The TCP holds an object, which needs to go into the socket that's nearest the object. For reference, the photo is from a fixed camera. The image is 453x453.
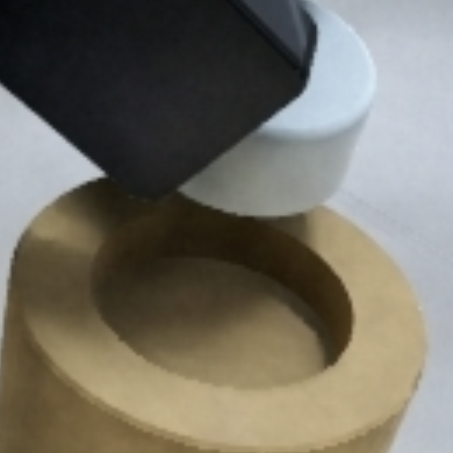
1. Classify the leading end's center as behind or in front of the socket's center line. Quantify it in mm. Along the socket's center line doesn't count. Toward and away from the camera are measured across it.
14.1 mm behind

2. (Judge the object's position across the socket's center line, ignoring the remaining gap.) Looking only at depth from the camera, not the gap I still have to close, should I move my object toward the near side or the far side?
Toward the near side.

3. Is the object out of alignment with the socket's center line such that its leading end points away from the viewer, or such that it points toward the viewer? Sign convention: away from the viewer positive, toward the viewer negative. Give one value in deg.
6.6

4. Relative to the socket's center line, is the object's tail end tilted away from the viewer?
No

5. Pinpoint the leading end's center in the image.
[243, 138]

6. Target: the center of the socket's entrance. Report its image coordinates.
[223, 294]

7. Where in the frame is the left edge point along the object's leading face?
[136, 108]

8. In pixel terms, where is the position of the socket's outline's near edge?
[200, 382]

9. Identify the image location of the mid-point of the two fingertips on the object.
[258, 43]

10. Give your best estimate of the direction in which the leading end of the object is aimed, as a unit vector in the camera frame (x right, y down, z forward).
[-0.16, 0.53, 0.83]

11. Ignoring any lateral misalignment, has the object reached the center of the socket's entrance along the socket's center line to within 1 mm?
No

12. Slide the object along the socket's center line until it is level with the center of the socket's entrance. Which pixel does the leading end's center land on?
[226, 205]
